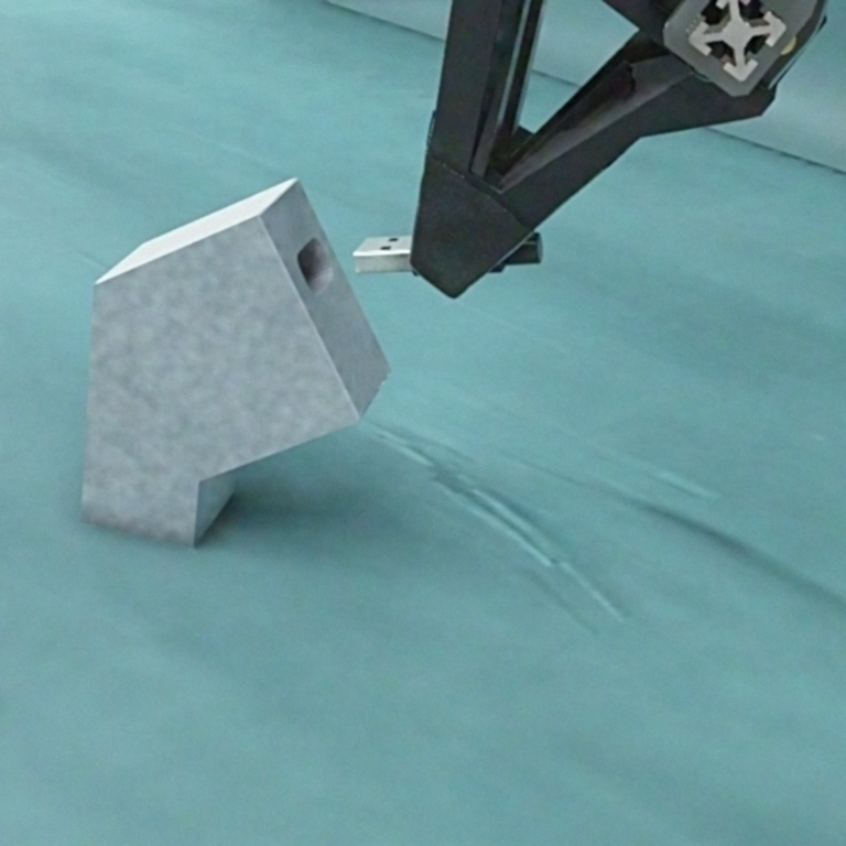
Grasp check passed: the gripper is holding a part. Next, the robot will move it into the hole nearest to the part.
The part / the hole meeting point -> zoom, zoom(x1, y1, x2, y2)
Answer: zoom(220, 80, 580, 440)
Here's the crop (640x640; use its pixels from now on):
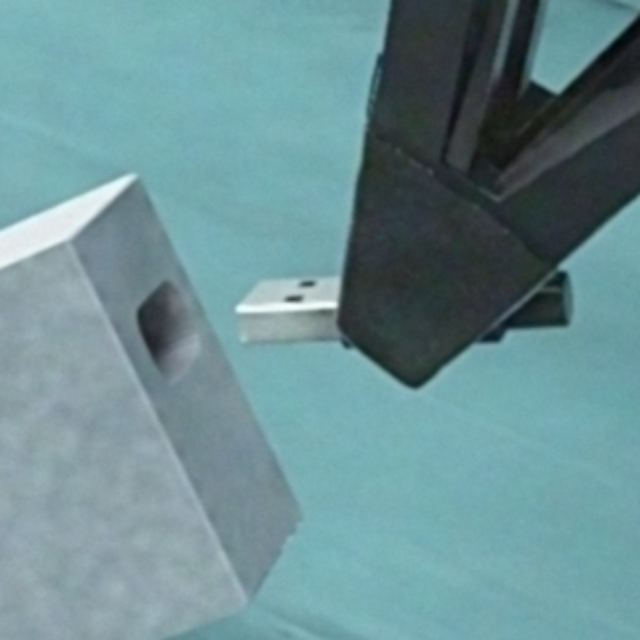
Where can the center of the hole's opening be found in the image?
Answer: [169, 331]
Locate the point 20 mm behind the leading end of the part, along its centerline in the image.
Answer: [421, 305]
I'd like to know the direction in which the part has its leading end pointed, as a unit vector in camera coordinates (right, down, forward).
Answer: [-0.97, 0.02, 0.24]
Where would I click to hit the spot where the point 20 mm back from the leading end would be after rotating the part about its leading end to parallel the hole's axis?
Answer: [406, 249]
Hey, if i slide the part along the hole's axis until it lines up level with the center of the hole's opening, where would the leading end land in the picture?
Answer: [149, 354]
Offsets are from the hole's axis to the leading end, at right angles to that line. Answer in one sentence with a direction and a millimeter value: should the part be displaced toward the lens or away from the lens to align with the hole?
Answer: It should be displaced 9 mm away from the lens.
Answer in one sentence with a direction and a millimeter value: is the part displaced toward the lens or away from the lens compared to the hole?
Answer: It is displaced 9 mm toward the lens.
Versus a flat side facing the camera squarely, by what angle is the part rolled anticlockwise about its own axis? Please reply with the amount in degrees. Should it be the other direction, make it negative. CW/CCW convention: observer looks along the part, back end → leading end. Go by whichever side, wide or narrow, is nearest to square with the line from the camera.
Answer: 15
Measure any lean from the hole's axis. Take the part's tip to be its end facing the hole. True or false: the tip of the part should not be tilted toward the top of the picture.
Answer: True
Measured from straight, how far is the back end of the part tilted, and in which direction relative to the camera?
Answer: 3°, away from the camera
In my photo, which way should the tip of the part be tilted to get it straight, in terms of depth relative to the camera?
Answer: Away from the camera
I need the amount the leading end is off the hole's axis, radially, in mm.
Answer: 9
